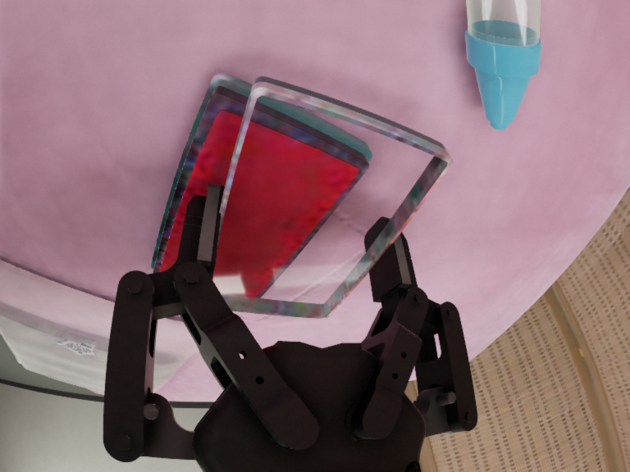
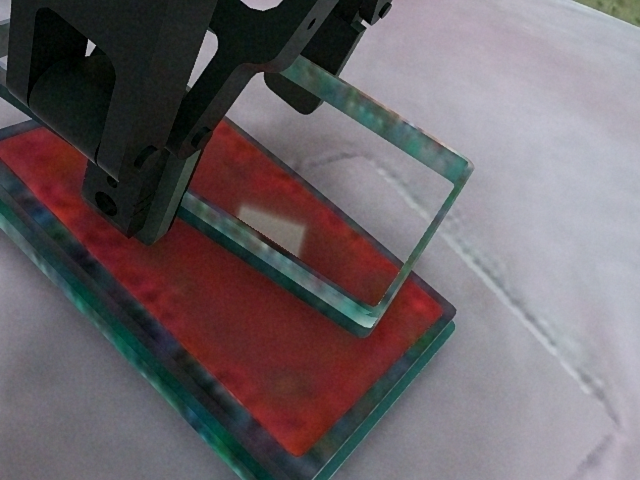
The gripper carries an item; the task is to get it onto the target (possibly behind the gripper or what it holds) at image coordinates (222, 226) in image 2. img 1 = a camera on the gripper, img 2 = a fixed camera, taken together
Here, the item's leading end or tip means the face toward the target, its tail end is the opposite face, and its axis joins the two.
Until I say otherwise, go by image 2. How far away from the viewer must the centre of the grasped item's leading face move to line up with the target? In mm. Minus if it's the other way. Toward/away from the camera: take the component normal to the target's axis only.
-30.4
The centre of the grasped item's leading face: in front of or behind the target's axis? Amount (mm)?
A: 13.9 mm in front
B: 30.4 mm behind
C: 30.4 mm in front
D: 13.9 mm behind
B
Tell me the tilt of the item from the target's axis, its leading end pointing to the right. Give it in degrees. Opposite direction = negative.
0
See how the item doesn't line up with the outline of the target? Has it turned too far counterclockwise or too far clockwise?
counterclockwise
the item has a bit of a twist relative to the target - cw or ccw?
ccw
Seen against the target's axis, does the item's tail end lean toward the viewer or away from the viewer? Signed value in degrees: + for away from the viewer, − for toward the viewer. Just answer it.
-1
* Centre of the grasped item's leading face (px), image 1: x=303, y=231
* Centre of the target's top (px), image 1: x=240, y=230
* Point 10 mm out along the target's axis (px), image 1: x=239, y=246
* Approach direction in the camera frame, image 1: [-0.12, -0.75, 0.65]
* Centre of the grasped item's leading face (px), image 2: x=236, y=131
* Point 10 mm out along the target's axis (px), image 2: x=228, y=201
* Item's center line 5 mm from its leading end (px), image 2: x=240, y=118
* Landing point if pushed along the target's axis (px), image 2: x=231, y=153
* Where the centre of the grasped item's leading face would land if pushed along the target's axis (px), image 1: x=301, y=217
